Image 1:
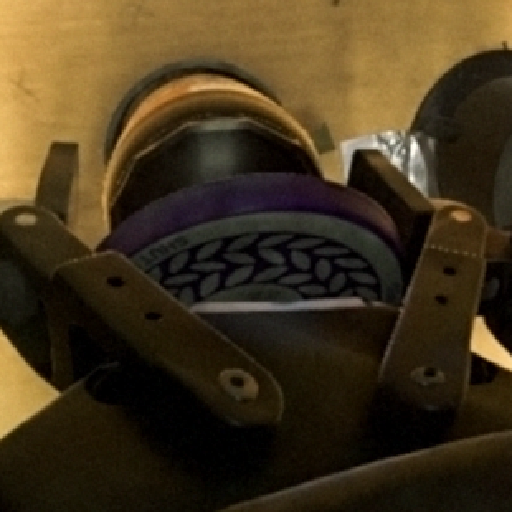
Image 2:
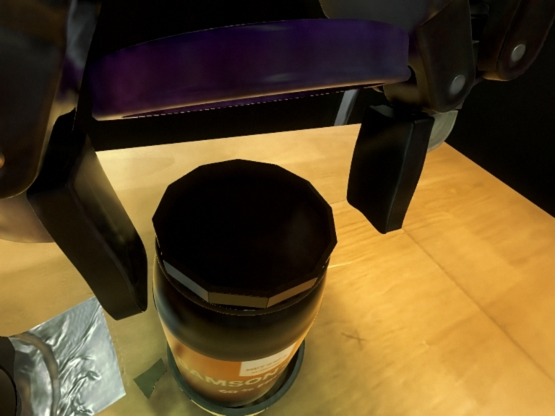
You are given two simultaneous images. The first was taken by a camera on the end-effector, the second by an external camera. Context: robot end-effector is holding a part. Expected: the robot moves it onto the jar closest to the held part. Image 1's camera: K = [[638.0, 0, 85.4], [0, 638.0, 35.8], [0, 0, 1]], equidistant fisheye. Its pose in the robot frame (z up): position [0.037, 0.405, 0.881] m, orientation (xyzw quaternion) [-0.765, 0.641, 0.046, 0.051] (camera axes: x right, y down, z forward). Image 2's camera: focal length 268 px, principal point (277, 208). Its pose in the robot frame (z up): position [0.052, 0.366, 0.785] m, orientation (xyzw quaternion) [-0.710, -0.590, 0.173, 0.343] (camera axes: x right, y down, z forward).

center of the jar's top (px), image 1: (224, 234)
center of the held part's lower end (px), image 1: (243, 295)
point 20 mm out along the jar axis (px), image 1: (231, 258)
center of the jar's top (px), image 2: (249, 212)
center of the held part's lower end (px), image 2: (255, 101)
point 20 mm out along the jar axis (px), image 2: (255, 165)
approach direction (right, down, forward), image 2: [-0.16, 0.69, 0.70]
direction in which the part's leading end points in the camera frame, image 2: [0.12, 0.93, 0.36]
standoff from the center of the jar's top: 37.5 mm
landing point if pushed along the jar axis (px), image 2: (244, 209)
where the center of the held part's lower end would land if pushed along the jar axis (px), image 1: (228, 242)
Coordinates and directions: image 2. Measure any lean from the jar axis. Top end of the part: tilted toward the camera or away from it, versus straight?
Away
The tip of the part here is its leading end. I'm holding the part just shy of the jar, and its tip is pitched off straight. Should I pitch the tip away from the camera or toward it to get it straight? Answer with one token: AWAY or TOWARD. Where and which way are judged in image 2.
AWAY
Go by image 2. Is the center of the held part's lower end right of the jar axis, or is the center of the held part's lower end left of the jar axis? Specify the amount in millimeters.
left, 2.0 mm
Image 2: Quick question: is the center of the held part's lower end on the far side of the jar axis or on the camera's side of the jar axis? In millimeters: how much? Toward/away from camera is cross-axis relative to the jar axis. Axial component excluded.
far side, 1.5 mm
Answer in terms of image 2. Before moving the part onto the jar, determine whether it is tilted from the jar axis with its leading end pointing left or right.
right
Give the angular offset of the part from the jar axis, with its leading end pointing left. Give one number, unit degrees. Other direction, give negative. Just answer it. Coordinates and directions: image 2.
-15
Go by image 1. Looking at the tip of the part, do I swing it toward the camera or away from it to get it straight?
Away
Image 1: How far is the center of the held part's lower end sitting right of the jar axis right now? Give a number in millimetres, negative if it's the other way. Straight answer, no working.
0.5
